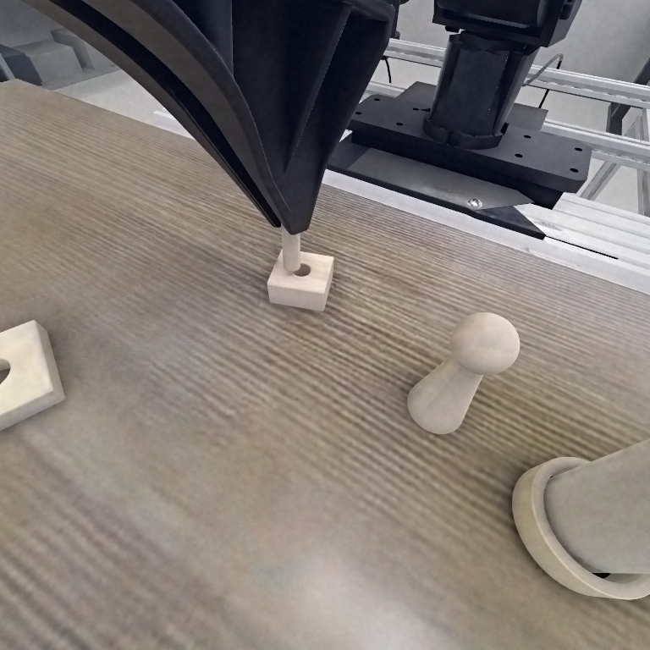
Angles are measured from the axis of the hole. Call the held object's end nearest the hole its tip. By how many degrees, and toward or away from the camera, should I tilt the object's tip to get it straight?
7 degrees, away from the camera.
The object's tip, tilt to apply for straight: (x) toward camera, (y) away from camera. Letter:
y
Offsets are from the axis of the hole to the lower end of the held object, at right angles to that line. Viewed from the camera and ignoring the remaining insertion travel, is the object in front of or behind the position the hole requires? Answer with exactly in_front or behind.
in_front
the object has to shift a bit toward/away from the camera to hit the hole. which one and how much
away, 1.8 mm
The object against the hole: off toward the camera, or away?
toward the camera
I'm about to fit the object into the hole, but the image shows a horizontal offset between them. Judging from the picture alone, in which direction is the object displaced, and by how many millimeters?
Left, 5.0 mm.
